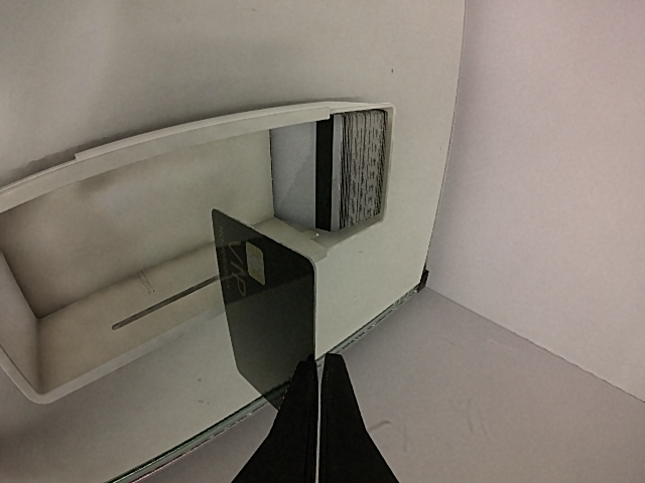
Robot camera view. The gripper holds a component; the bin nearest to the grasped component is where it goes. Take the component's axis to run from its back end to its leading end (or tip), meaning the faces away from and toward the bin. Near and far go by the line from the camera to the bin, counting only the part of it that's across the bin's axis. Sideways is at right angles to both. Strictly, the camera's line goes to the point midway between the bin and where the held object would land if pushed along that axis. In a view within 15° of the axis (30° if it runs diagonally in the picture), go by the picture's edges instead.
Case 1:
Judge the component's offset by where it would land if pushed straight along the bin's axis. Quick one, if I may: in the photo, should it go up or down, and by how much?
Up, 34 mm
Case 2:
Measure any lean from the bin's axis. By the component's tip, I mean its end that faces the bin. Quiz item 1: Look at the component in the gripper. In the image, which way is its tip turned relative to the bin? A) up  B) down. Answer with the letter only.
B
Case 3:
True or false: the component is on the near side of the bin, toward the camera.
True
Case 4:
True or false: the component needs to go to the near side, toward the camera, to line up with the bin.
False
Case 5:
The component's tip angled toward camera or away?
away
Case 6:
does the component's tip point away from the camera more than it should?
yes
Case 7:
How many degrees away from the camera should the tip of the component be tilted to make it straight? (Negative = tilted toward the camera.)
-2.5°
